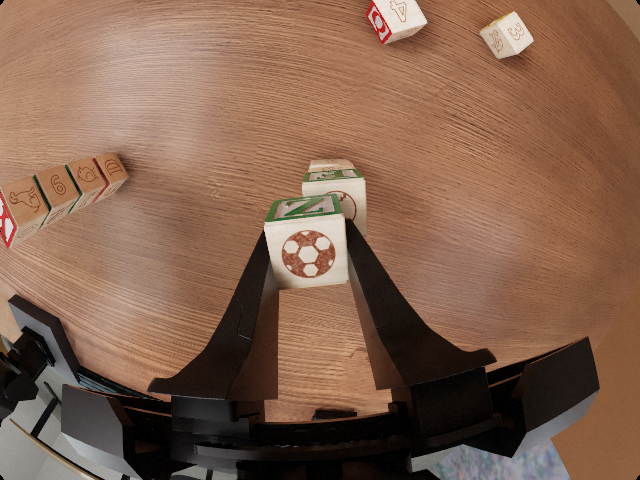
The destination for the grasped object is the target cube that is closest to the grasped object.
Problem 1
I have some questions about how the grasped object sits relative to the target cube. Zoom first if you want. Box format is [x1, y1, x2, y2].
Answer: [190, 120, 420, 350]
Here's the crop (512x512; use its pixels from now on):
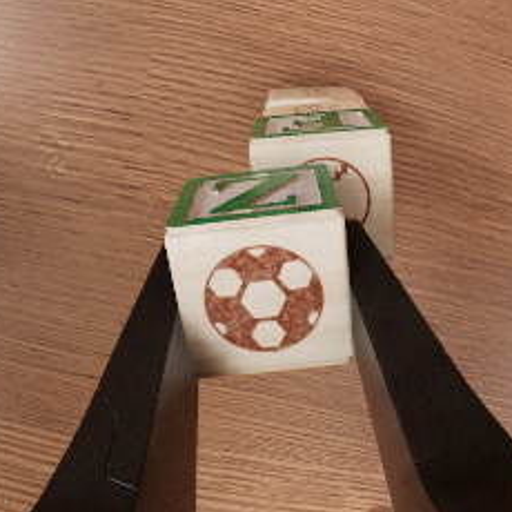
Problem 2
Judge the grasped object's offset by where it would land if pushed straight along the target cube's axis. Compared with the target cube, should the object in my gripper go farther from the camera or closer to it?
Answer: It should go closer to the camera.
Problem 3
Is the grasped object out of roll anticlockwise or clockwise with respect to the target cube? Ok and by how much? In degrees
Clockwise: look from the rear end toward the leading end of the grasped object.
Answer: anticlockwise, 1 deg
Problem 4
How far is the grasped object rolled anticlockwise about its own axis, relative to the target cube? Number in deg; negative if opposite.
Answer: 1
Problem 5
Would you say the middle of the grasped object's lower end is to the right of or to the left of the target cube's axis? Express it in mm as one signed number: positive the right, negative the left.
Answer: -13.3
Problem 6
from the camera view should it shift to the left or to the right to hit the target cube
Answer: to the right
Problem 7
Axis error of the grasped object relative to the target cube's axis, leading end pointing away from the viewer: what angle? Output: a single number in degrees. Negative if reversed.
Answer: -1
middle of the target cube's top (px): [325, 202]
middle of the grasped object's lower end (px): [265, 236]
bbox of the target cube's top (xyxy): [247, 127, 396, 273]
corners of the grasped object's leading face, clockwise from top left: [185, 178], [328, 161], [339, 290], [208, 305]
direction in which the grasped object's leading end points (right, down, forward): [-0.02, -0.41, 0.91]
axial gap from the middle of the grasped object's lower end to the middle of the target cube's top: 0.9 mm
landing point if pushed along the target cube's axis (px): [265, 235]
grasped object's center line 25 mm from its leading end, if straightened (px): [262, 286]
